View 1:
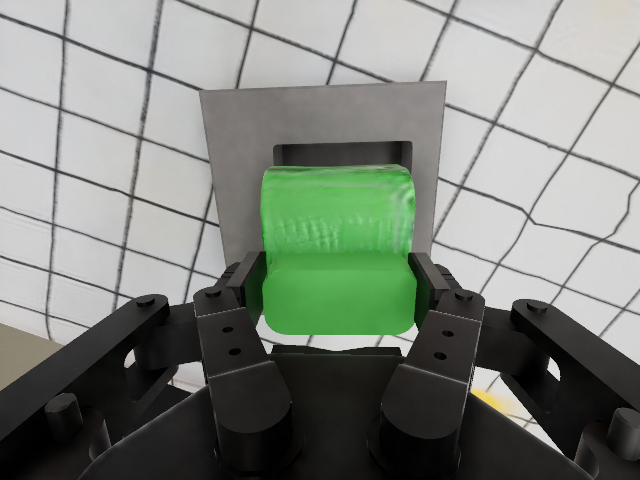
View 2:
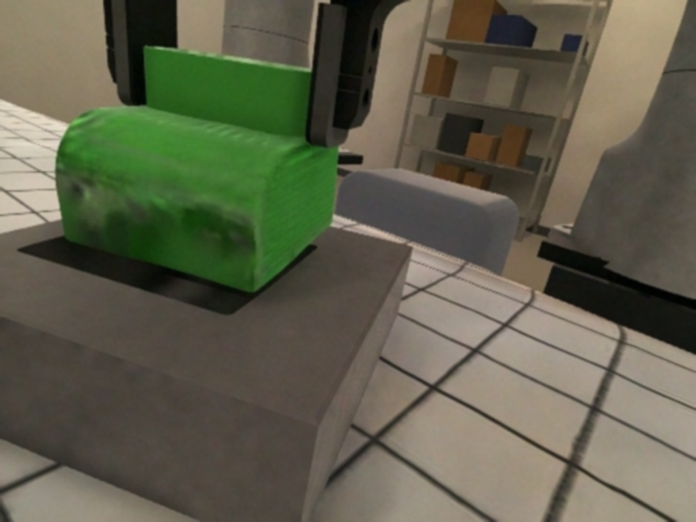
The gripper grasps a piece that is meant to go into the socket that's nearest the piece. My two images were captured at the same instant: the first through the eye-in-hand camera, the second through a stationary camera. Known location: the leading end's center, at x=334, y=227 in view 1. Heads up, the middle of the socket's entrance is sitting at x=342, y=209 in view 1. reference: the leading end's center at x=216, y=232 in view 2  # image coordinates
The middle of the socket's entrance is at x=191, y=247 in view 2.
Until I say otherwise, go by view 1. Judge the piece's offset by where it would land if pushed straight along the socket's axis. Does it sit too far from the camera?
Yes.

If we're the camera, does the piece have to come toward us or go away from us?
toward us

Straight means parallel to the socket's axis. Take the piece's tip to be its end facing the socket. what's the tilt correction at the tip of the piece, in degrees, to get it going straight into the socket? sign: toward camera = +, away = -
+5°

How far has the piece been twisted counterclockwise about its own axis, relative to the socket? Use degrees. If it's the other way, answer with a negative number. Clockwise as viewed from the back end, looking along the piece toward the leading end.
-1

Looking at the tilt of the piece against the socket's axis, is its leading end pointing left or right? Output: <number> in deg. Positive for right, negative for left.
-1

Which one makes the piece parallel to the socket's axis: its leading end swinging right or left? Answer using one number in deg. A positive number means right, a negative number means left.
+1
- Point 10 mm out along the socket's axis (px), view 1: x=342, y=215
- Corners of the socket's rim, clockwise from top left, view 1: x=271, y=144, x=413, y=140, x=405, y=266, x=282, y=267
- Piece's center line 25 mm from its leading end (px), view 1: x=334, y=241
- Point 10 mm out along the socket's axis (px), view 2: x=193, y=219
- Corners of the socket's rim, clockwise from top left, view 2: x=11, y=249, x=167, y=207, x=320, y=246, x=231, y=317
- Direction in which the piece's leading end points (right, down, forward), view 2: [-0.13, 0.90, 0.42]
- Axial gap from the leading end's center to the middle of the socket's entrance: 4.6 mm
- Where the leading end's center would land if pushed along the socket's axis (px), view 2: x=215, y=244
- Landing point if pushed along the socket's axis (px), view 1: x=334, y=224

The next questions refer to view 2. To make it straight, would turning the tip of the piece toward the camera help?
Yes

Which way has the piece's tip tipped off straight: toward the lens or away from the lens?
Away from the lens, by 4°.
